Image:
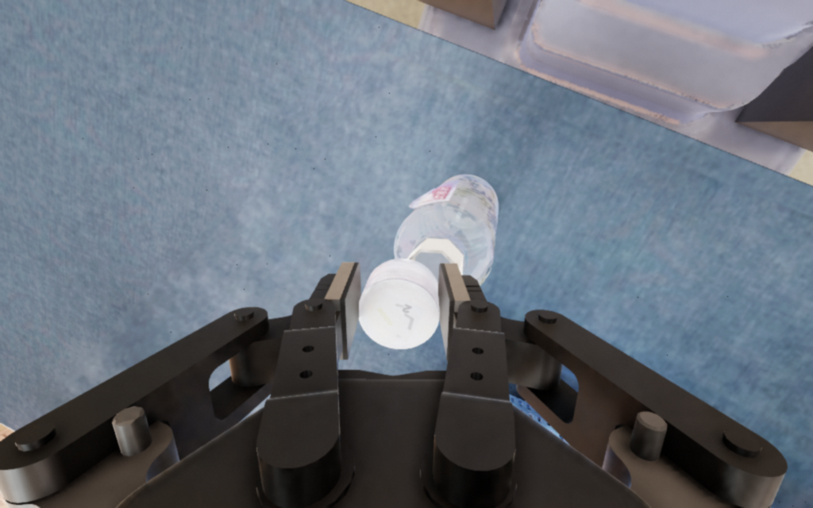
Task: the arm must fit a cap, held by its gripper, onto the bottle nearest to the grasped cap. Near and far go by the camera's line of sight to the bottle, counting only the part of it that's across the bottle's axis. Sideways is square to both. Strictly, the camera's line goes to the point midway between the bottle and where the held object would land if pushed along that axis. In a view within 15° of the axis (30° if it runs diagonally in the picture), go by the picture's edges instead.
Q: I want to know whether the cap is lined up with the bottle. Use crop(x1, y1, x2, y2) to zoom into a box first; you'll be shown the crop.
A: crop(310, 180, 480, 350)
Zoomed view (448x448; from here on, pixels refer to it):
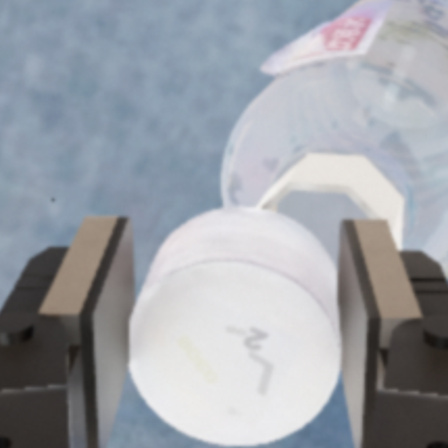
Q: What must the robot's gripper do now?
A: Swing the cap's tail end 10° to the left, pivoting on its leading end. Move the cap 7.6 mm to the right and 9.1 mm toward the viewer. Then slide it straight on.
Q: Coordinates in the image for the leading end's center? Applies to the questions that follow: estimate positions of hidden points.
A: (244, 293)
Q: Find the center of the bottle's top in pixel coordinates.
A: (317, 253)
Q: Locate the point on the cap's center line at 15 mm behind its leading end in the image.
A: (236, 337)
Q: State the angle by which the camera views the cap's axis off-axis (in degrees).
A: 28
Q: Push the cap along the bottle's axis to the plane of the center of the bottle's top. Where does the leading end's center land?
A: (256, 273)
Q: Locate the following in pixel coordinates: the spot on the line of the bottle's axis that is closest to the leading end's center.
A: (307, 272)
